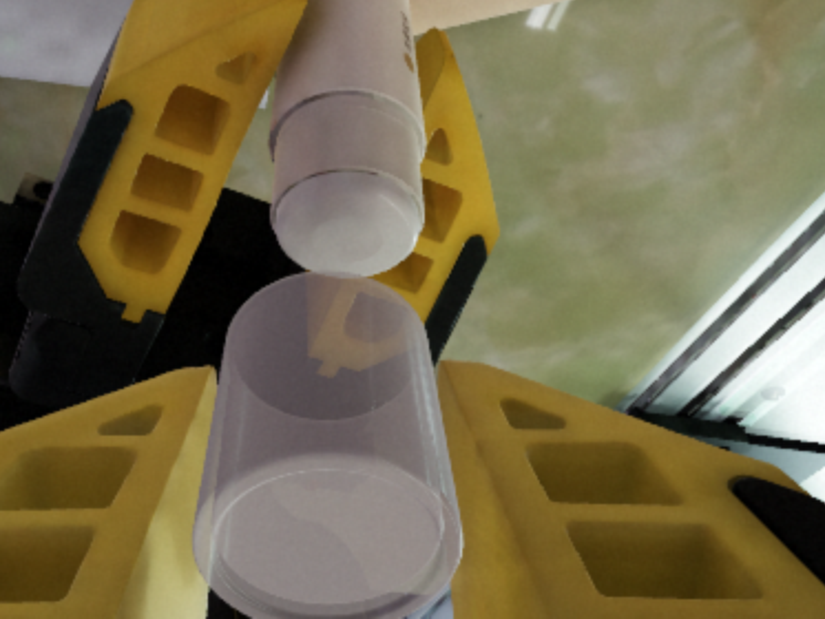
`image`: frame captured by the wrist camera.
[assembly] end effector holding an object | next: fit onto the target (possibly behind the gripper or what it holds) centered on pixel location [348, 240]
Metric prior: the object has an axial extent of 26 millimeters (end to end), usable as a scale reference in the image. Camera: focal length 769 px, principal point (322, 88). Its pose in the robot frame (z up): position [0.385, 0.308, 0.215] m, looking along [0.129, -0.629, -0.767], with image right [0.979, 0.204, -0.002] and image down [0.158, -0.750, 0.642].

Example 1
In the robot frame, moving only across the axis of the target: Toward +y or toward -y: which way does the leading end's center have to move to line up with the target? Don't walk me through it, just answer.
+y
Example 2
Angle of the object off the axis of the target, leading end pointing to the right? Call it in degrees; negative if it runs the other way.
0
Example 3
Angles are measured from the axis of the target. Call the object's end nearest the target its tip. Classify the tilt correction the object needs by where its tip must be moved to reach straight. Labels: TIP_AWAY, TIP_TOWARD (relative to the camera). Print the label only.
TIP_TOWARD
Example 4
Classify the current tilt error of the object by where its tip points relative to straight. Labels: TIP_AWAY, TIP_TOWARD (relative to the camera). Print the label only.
TIP_AWAY
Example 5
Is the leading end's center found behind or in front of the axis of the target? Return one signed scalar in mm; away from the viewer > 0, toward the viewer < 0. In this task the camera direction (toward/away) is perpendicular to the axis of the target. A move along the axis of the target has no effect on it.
0.6
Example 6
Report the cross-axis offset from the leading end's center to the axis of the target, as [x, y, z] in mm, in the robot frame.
[2.9, 1.3, 0.0]
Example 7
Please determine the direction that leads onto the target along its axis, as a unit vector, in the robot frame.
[0.00, 0.00, -1.00]
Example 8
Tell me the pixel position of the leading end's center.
(326, 350)
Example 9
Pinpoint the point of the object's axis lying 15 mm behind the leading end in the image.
(327, 452)
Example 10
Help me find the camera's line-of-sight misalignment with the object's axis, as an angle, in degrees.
43
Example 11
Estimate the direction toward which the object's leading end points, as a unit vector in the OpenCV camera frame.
[0.00, -0.42, 0.91]
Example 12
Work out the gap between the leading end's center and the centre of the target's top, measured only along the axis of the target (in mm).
16.9
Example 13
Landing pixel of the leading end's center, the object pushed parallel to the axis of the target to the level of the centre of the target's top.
(326, 243)
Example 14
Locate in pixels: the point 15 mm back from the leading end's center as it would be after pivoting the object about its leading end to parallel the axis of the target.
(326, 473)
